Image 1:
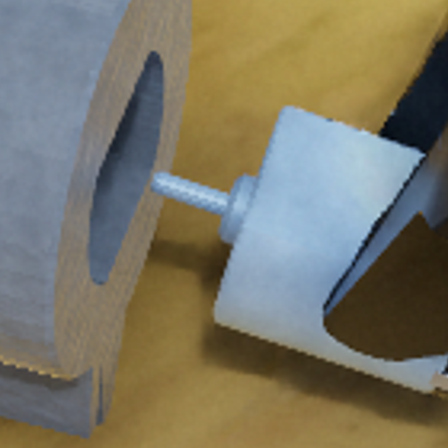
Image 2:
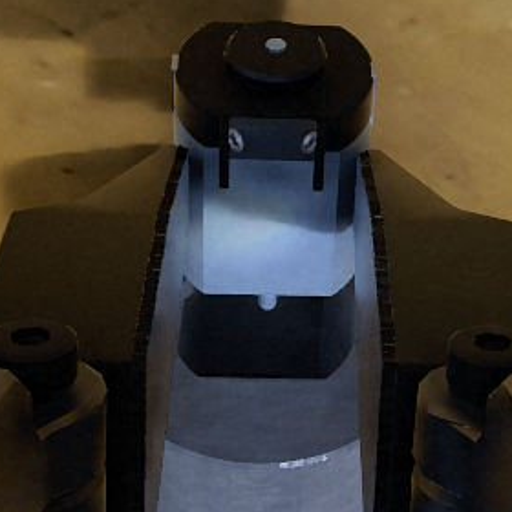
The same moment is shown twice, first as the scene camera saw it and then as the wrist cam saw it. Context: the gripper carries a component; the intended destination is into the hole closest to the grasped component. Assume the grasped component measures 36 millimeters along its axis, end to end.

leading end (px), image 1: (153, 180)
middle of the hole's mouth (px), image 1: (127, 169)
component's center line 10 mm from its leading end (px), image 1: (263, 218)
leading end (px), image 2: (267, 304)
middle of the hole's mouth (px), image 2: (264, 319)
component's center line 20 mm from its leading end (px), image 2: (271, 168)
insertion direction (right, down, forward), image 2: [-0.12, 0.68, 0.72]
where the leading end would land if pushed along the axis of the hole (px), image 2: (266, 317)
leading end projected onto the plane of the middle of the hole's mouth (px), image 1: (126, 173)

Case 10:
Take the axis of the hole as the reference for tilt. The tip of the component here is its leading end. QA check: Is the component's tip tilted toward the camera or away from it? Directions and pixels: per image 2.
The tip is tilted 8° toward the camera.
